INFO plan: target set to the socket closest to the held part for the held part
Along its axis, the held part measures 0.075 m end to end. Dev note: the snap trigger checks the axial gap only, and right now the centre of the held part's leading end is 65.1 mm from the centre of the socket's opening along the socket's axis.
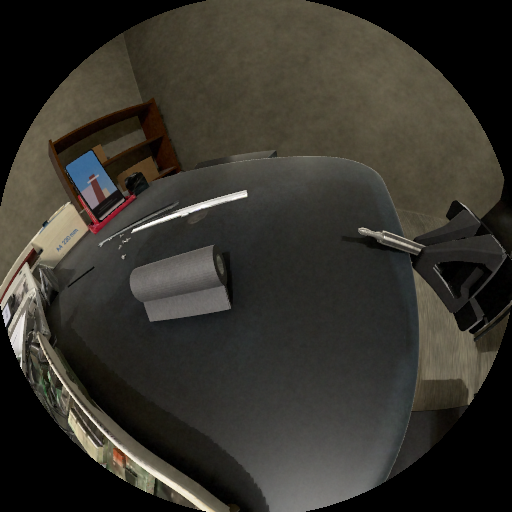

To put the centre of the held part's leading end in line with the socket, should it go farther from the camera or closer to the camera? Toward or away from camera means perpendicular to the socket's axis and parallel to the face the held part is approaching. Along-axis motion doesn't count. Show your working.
Leading end at (358, 229), socket at (220, 265)
Gap along the axis ≈ 65.1 mm
Pushed straight in, it lands at (218, 264)
Its miss has a component of 1.8 px closer to the camera
Scale that way ≈ 0.6 px/mm
Offset = 1.8 / 0.6 = 3.0 mm
Answer: Farther

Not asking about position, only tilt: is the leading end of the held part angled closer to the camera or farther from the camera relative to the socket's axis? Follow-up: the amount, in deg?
Closer, 5 degrees

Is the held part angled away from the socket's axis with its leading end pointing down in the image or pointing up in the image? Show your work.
Leading end at (358, 229)
50 mm back along its center line: (420, 250)
If it were straight, that would be at (421, 213)
The difference has a component of 35.7 px down in the image
At about 1.73 px/mm, that's 35.7 / 1.73 = 20.6 mm
Its back end leans asin(20.6 / 50) = 24° that way, so its leading end points up in the image
Answer: Up

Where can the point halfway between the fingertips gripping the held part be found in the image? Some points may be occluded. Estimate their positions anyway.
(414, 252)

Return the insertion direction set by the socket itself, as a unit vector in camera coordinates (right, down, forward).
[-0.97, 0.24, 0.06]

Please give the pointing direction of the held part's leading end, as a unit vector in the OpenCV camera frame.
[-0.98, -0.18, -0.02]

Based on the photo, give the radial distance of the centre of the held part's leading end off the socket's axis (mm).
3.1 mm

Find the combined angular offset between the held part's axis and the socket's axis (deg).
25 degrees
